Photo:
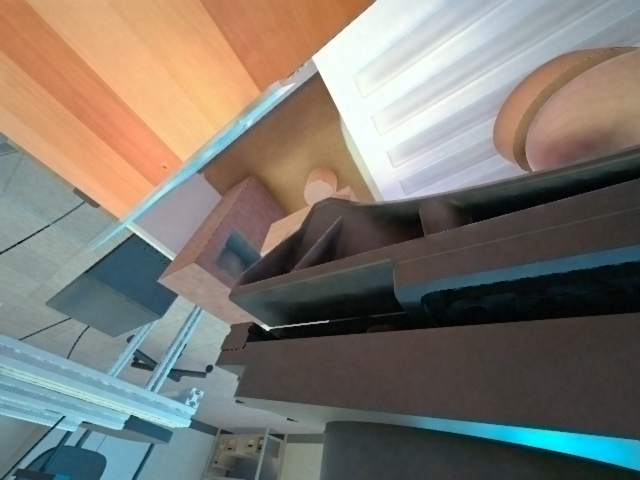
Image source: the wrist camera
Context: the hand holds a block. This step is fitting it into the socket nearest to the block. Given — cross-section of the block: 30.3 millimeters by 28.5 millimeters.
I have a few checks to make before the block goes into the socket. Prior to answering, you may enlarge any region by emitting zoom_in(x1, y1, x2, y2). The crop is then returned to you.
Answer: zoom_in(170, 220, 290, 340)
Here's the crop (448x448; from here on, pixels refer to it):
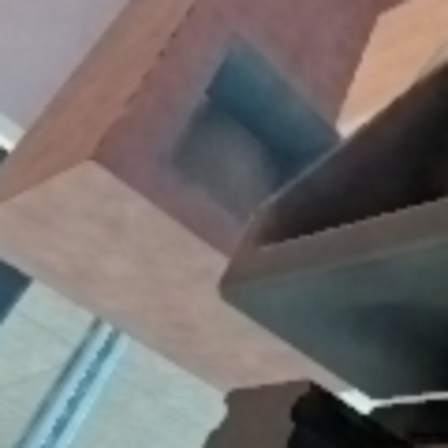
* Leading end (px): (407, 119)
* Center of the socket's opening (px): (264, 147)
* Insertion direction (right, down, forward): [-0.85, 0.35, 0.39]
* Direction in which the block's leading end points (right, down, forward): [-0.85, 0.35, 0.38]
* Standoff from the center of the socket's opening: 32.0 mm
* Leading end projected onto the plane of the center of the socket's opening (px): (282, 172)
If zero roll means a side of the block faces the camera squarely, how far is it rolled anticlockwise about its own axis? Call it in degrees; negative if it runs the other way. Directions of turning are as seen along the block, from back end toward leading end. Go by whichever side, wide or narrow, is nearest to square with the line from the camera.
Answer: 34
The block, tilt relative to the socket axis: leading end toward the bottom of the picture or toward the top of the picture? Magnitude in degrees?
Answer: 0 degrees
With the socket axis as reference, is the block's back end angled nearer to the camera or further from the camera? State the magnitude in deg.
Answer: 0 degrees
